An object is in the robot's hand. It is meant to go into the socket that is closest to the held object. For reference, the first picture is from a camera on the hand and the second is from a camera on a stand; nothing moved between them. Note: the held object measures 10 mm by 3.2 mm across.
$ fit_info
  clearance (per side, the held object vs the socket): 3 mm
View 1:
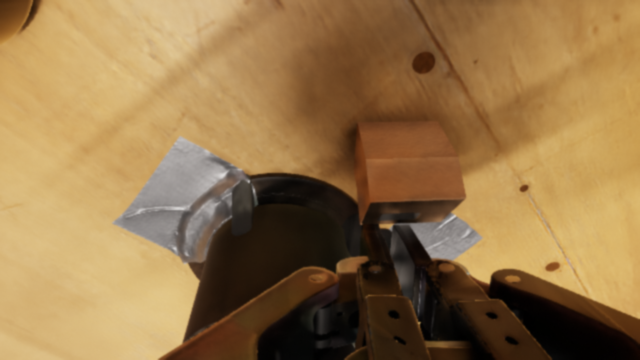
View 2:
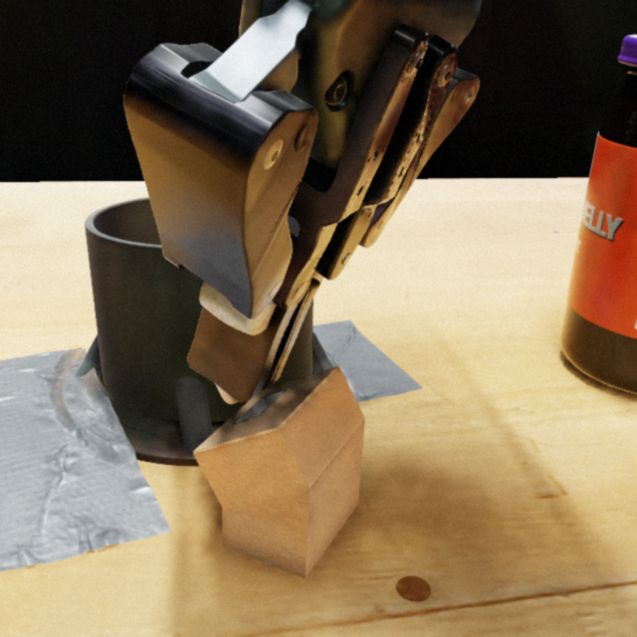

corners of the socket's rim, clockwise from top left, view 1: (382, 214), (421, 212), (415, 219), (378, 220)
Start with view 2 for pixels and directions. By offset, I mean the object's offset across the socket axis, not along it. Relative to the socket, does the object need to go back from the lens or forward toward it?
Forward toward the lens, 11.5 mm.
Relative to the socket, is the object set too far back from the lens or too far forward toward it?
Too far back from the lens, 11.5 mm.
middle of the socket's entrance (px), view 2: (260, 406)
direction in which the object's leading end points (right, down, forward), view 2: [0.43, 0.90, 0.11]
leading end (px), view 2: (238, 401)
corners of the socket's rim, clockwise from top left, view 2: (233, 423), (262, 397), (285, 389), (258, 416)
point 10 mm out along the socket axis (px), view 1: (402, 240)
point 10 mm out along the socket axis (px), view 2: (244, 375)
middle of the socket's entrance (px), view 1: (399, 216)
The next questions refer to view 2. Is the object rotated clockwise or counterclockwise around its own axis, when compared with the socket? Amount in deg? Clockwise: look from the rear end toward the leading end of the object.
counterclockwise, 12 degrees
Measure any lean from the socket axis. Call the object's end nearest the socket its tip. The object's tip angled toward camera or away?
toward
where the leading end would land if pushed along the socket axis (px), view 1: (381, 224)
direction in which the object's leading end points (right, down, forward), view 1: [0.01, -0.93, 0.37]
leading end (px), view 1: (382, 228)
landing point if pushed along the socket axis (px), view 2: (240, 406)
